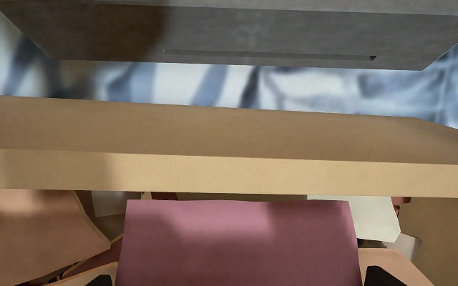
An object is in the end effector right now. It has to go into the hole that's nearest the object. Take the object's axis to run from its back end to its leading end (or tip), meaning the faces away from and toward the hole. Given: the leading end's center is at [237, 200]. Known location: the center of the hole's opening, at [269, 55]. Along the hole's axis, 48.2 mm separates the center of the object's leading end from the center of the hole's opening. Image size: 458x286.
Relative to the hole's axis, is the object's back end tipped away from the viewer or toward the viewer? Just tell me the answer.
toward

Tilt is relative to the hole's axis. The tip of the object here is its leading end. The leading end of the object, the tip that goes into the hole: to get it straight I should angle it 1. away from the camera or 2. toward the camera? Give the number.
2

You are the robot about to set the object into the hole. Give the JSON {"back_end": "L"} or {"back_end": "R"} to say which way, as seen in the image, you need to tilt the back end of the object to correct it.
{"back_end": "L"}

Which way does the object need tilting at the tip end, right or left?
Right

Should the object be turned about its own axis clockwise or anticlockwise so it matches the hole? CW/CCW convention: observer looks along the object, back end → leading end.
clockwise
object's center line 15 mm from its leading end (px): [237, 249]
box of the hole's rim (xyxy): [162, 49, 377, 60]
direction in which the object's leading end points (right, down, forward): [0.01, -0.90, 0.43]
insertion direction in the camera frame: [0.03, -0.98, 0.21]
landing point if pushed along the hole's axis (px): [240, 57]
